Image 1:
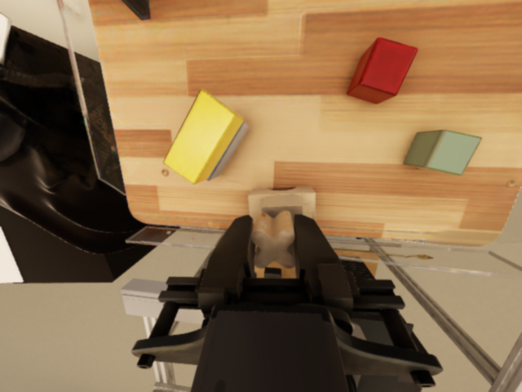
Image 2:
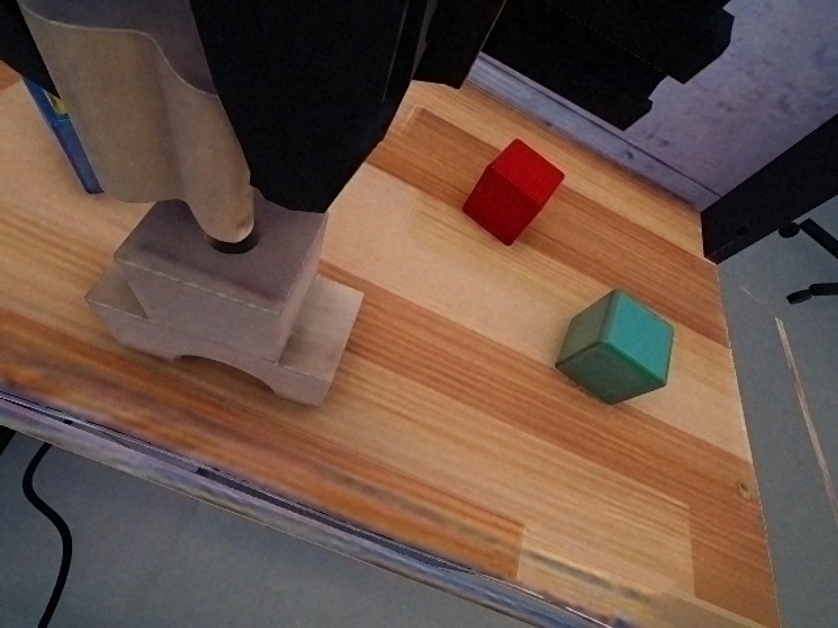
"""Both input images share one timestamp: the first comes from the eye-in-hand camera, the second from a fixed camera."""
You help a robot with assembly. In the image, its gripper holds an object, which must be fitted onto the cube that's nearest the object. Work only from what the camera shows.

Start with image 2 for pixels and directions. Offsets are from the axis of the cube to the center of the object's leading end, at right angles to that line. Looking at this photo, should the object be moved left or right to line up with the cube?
It should be moved right.
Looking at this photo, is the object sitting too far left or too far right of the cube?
It's sitting too far left.
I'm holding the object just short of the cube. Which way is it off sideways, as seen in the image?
Left.
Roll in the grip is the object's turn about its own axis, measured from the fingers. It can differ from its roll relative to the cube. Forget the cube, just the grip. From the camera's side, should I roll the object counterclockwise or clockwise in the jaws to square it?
clockwise
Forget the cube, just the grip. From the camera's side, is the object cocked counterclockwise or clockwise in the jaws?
counterclockwise
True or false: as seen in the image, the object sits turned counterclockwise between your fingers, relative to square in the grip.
True
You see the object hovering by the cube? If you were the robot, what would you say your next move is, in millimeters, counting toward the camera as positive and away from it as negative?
+4.8 mm
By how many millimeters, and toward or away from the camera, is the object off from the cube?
4.8 mm away from the camera.
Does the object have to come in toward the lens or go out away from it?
in
